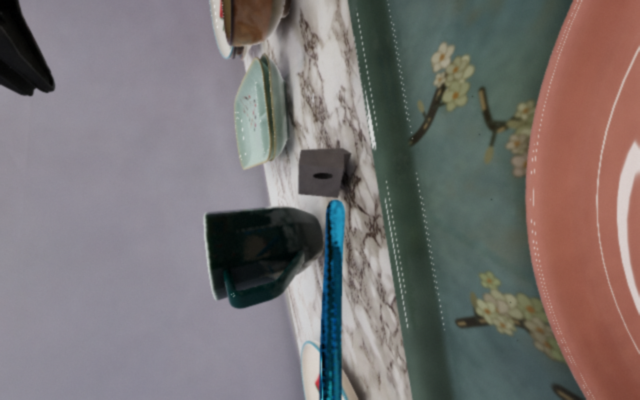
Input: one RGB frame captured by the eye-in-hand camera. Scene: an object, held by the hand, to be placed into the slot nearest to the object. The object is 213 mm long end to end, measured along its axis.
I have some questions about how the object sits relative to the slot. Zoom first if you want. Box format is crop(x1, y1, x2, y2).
crop(280, 160, 380, 260)
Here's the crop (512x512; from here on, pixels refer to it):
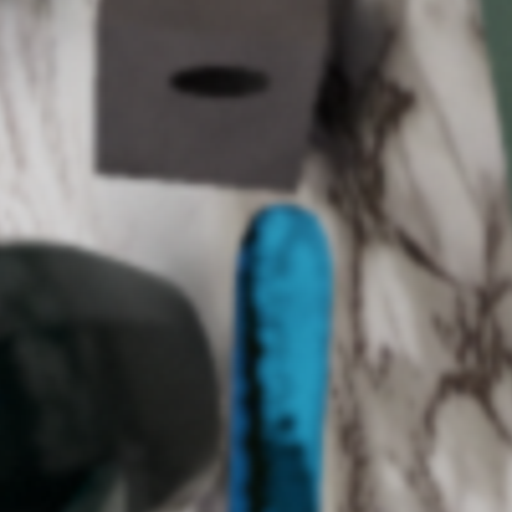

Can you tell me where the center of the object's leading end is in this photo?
(286, 206)

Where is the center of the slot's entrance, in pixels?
(220, 82)

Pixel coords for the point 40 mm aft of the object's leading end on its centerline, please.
(284, 454)

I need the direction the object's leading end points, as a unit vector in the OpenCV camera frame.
[0.06, -0.65, 0.76]

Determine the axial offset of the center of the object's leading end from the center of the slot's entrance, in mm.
24 mm

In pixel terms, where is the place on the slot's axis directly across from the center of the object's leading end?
(212, 208)

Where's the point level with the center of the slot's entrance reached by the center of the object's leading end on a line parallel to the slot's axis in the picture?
(287, 79)

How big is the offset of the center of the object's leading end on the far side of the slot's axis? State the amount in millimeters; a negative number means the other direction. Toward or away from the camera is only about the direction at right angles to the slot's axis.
-1

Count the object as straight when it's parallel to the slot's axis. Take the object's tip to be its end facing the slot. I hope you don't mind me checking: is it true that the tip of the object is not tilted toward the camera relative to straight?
Yes

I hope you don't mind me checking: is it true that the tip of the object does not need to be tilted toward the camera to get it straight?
No

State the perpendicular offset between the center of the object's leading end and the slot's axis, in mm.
10 mm
